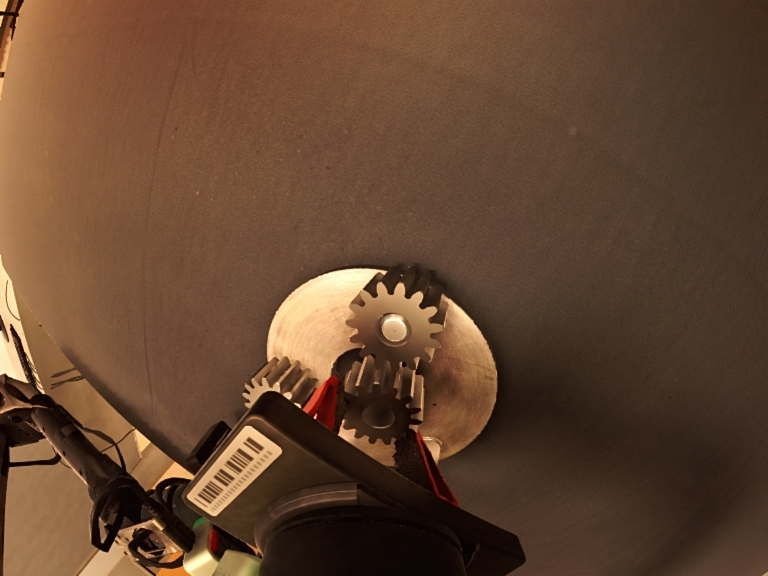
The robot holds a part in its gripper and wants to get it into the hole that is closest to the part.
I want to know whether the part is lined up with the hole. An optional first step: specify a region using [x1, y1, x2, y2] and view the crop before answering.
[300, 250, 510, 460]
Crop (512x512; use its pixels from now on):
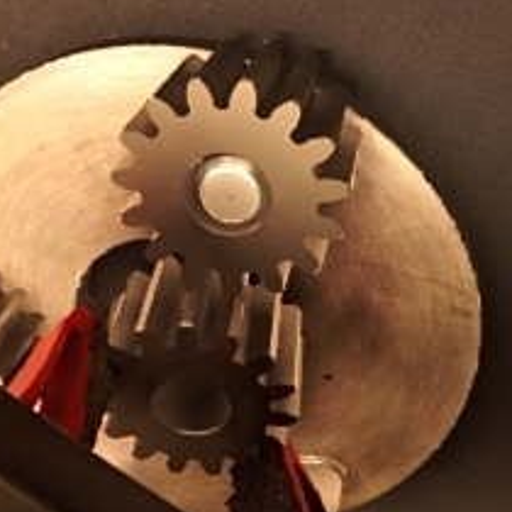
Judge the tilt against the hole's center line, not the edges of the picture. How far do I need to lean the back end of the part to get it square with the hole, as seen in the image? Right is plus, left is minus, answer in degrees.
-7°
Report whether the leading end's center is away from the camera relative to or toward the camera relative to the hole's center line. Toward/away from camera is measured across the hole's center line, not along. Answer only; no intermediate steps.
toward
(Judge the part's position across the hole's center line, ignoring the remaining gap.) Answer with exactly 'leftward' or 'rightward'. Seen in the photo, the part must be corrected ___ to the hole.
leftward
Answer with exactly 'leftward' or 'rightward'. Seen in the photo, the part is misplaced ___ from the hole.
rightward
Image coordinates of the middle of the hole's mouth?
[177, 333]
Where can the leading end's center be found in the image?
[207, 328]
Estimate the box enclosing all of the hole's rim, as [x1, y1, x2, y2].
[76, 238, 285, 413]
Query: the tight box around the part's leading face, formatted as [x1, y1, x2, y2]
[113, 248, 302, 397]
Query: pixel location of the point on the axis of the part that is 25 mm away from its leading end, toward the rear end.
[190, 406]
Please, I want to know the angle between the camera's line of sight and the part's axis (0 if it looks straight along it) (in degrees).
40°
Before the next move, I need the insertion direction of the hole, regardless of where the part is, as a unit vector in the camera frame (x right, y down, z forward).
[0.25, -0.33, 0.91]
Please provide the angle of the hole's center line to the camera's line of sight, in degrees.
40°
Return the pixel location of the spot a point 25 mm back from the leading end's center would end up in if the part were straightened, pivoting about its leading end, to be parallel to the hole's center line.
[175, 400]
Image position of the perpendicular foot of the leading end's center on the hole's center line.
[171, 345]
